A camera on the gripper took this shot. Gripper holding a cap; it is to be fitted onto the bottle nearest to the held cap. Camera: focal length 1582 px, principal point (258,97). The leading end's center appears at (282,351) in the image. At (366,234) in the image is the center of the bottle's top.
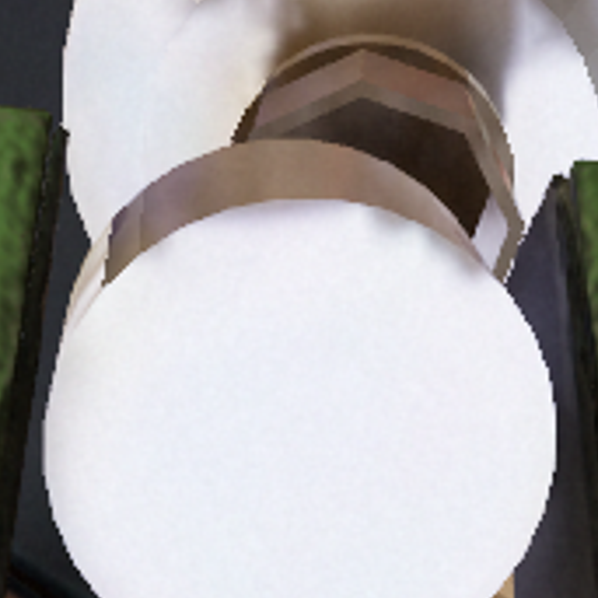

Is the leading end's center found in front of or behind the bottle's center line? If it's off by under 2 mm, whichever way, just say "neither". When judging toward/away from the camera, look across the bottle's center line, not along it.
behind
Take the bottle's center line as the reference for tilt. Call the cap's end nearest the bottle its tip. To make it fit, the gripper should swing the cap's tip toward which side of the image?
Right
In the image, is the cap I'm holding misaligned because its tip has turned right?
No
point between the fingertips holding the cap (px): (294,219)
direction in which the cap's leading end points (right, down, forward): [-0.05, -0.18, 0.98]
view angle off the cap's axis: 20°
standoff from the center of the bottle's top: 22.1 mm
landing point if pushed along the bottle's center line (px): (296,266)
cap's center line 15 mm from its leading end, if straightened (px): (270,429)
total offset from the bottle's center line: 6.9 mm
